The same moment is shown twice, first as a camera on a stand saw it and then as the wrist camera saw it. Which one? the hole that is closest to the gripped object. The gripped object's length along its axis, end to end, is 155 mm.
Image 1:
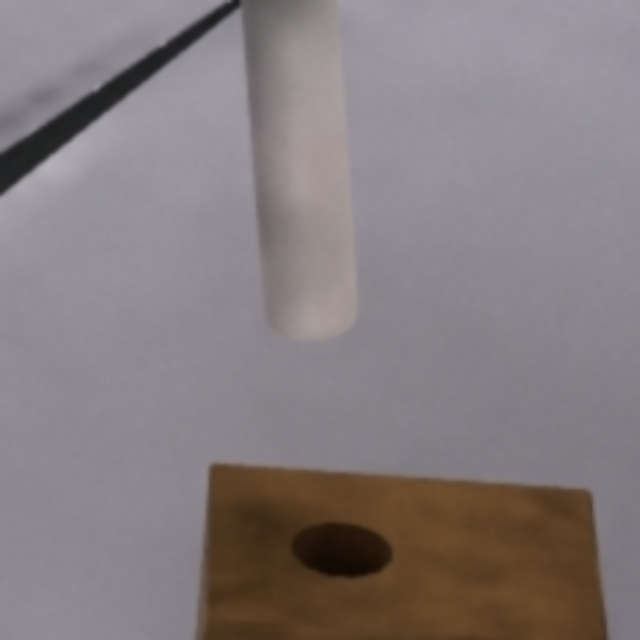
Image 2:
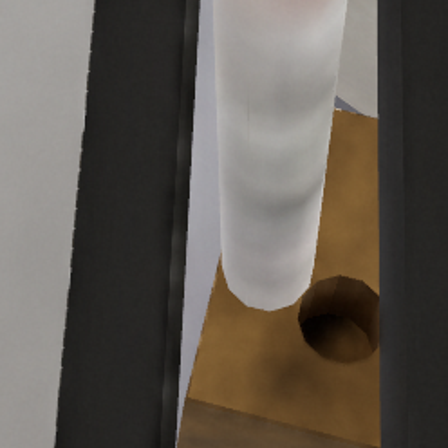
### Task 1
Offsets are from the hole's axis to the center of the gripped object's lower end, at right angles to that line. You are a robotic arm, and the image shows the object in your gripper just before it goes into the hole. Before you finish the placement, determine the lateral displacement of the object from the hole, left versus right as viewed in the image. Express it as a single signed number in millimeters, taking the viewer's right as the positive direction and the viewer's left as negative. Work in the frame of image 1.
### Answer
-4.3 mm
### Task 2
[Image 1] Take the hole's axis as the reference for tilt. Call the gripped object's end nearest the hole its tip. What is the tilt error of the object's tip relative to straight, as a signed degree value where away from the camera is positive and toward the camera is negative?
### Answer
-2.3°
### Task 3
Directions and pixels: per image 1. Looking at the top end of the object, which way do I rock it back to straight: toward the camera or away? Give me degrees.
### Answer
Toward the camera, 2.3°
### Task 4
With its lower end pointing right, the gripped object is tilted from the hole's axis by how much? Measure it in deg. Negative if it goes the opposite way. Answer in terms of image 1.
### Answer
+8.6
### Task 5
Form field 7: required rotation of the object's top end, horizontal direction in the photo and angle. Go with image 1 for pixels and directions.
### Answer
Right, 8.6°
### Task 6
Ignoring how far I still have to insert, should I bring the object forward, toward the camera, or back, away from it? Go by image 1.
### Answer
I should bring it forward.
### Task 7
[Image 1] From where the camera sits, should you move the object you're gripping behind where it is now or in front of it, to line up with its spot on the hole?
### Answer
In front
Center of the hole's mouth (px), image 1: (342, 549)
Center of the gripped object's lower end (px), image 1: (312, 326)
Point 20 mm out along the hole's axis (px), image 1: (363, 340)
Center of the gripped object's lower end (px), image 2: (267, 269)
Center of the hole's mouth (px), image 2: (342, 318)
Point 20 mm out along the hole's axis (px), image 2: (371, 235)
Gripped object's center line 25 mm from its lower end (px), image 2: (271, 185)
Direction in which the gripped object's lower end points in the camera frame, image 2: [0.02, 0.48, 0.87]
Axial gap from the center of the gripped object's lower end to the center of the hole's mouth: 16.5 mm
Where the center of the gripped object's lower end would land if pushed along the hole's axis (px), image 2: (251, 336)
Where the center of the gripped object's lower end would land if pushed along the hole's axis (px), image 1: (295, 496)
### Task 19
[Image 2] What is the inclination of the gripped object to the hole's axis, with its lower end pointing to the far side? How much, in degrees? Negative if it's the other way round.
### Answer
+8.6
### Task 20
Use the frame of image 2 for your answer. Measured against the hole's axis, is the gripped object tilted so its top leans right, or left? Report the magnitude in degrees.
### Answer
2.2° left
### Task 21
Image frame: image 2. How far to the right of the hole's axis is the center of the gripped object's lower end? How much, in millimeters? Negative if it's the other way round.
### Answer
-7.8
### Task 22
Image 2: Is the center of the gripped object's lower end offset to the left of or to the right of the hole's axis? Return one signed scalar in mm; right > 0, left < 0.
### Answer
-7.8
